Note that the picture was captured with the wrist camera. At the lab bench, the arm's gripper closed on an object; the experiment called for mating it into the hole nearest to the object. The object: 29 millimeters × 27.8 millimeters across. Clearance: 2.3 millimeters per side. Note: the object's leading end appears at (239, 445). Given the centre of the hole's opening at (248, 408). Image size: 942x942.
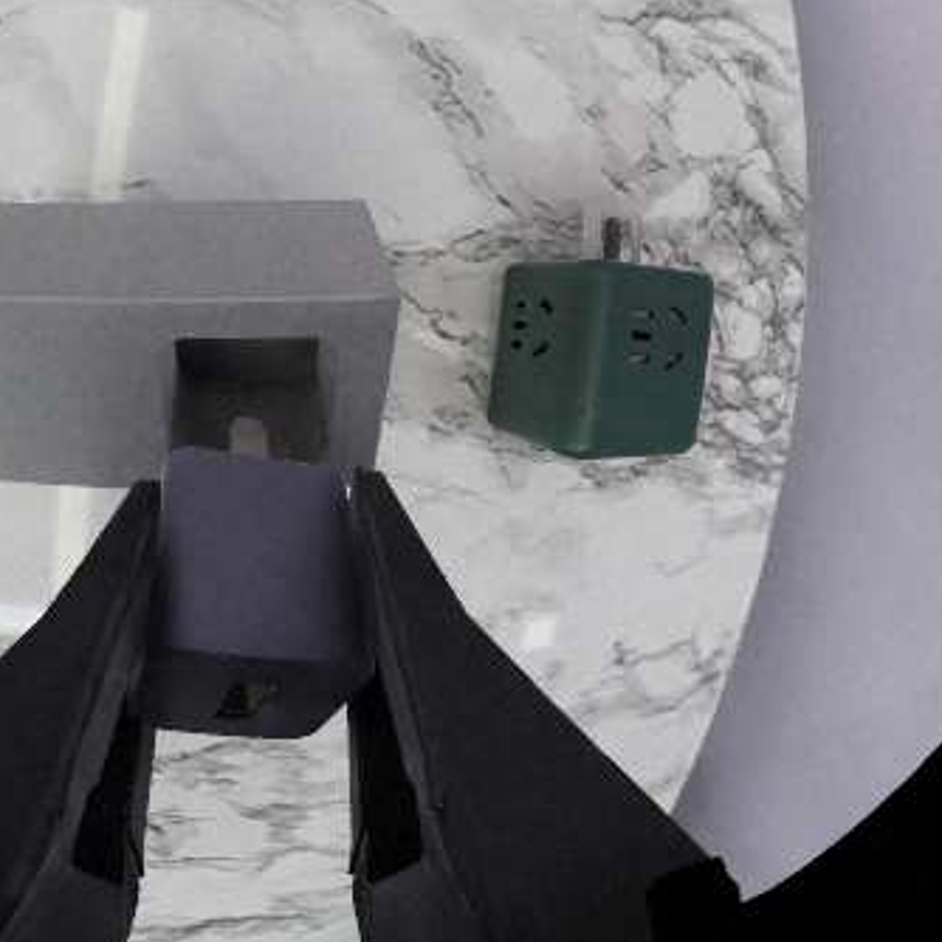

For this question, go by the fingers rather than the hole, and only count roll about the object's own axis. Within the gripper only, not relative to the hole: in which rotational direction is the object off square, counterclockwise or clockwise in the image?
Clockwise
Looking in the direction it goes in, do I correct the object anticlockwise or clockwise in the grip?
anticlockwise
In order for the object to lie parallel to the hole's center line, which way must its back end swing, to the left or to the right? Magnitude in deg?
0 degrees
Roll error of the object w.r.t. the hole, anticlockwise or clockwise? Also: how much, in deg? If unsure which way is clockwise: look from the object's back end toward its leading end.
15 degrees clockwise
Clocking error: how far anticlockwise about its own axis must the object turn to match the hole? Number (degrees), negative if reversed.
+15
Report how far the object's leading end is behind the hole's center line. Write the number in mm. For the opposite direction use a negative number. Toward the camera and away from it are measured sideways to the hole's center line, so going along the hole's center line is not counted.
+0.6
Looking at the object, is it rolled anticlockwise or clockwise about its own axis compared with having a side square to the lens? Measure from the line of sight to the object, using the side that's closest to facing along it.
Clockwise
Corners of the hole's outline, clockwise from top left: (154, 338), (341, 336), (328, 465), (168, 467)
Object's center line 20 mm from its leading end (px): (240, 534)
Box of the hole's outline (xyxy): [154, 336, 341, 467]
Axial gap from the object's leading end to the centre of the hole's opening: 8.9 mm
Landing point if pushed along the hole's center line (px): (239, 411)
